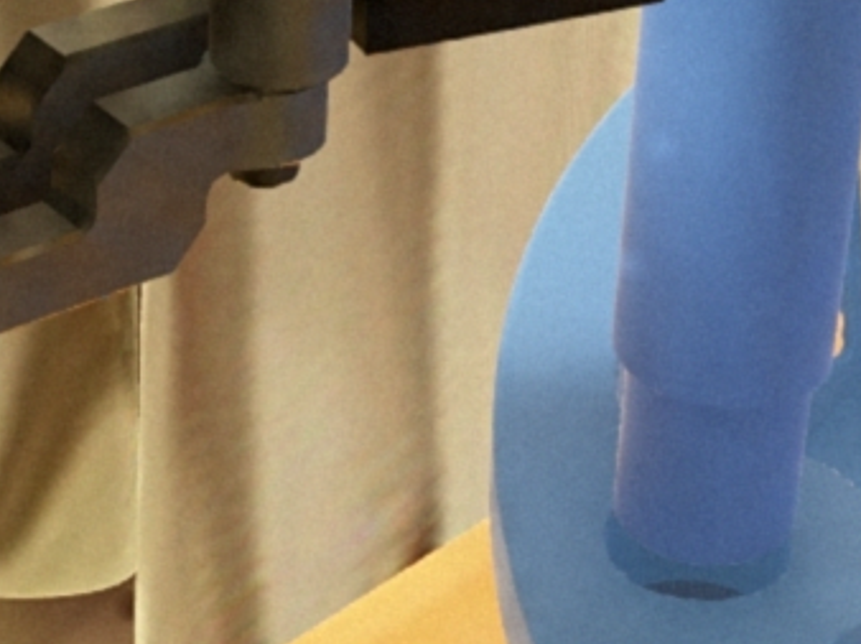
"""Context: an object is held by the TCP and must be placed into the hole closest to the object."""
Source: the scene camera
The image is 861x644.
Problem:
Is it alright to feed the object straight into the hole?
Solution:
Yes. It's lined up and straight, so guide it straight in.
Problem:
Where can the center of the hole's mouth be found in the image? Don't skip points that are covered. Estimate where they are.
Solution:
[698, 541]
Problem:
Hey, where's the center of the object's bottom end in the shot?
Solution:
[703, 517]
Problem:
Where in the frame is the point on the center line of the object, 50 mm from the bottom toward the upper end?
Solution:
[753, 69]
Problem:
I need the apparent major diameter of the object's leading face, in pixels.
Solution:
182 px
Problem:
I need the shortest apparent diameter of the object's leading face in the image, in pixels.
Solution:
106 px
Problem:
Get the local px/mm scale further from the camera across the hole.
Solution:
6.0
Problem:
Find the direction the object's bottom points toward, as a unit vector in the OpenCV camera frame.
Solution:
[-0.07, 0.83, 0.55]
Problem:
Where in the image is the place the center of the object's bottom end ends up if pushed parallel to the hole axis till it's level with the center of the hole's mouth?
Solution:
[701, 542]
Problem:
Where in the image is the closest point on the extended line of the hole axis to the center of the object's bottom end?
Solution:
[700, 516]
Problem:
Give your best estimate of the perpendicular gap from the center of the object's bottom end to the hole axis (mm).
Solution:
0.3 mm
